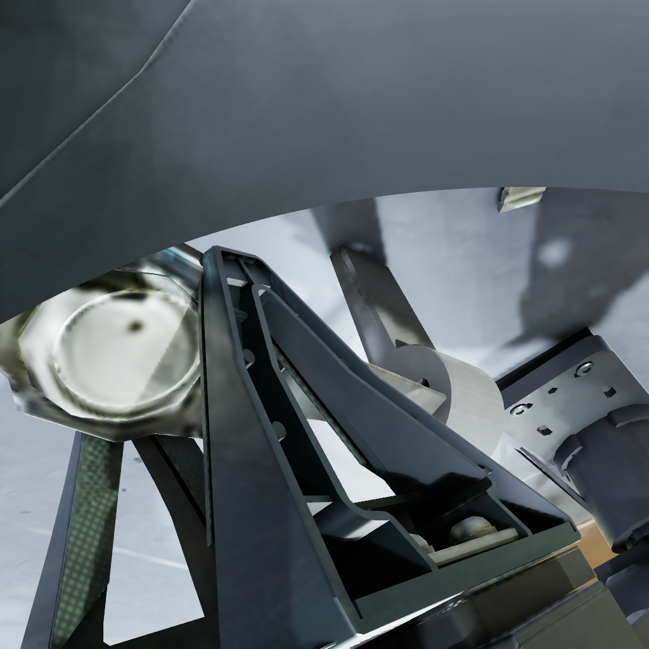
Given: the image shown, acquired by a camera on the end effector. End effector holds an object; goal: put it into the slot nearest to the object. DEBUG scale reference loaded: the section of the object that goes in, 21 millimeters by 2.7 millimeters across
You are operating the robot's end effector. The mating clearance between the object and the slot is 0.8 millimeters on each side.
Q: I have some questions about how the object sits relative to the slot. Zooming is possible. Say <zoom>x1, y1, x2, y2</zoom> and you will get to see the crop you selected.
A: <zoom>330, 340, 500, 510</zoom>
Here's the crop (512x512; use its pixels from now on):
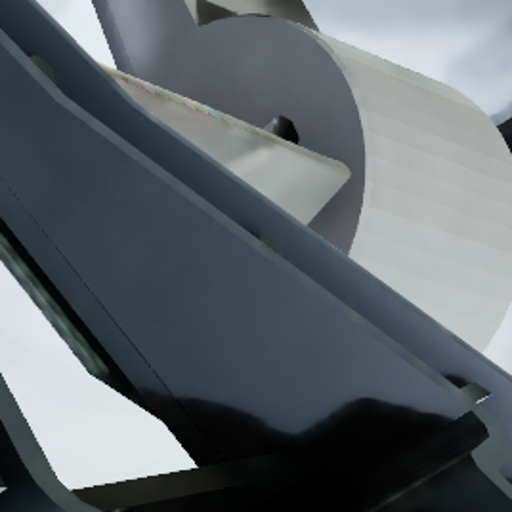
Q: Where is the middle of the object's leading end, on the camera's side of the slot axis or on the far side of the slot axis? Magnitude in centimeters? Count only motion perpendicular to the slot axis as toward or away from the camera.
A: Camera's side, 1.1 cm
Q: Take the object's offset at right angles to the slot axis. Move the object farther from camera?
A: Yes
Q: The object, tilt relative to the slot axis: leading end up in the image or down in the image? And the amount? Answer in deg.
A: Down, 1°
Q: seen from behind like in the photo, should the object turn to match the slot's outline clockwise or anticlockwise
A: clockwise
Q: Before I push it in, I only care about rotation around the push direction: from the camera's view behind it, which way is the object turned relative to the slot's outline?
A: Counterclockwise
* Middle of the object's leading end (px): [283, 243]
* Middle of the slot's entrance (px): [217, 190]
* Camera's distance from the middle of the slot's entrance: 20.9 cm
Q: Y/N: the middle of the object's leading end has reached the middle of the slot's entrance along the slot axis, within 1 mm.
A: Yes
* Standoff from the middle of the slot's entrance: 0.1 cm
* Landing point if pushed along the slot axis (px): [288, 244]
